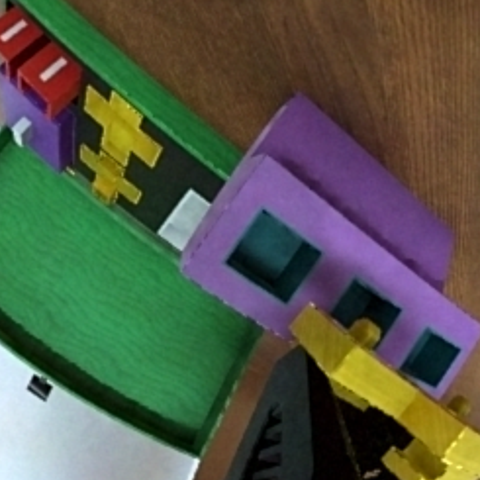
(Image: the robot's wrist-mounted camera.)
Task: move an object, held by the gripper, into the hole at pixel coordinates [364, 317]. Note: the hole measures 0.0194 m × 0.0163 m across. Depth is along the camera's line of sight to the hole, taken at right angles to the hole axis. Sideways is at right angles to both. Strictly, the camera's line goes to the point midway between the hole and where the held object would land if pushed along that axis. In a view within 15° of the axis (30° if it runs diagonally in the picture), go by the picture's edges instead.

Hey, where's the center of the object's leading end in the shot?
(326, 343)
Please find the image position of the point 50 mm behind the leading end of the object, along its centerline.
(442, 452)
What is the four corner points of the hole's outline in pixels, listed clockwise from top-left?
(355, 277), (402, 309), (371, 354), (322, 326)
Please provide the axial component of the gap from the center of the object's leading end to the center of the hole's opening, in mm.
3.0 mm
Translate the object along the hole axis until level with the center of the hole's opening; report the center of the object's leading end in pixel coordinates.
(322, 339)
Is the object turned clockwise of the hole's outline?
Yes.
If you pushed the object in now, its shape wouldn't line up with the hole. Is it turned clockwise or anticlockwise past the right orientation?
It's turned clockwise past it.
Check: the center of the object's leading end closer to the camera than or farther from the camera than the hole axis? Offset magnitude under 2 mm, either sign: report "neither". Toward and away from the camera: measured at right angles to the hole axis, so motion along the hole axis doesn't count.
closer
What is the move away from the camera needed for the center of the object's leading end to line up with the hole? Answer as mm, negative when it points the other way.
5.5
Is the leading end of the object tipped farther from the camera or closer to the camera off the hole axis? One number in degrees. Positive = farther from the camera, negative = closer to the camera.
-1
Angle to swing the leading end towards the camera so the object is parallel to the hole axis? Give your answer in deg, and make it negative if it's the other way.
-1
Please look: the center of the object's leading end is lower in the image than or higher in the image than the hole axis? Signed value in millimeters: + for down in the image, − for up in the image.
12.4
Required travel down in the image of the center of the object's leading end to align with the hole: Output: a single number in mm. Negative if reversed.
-12.4
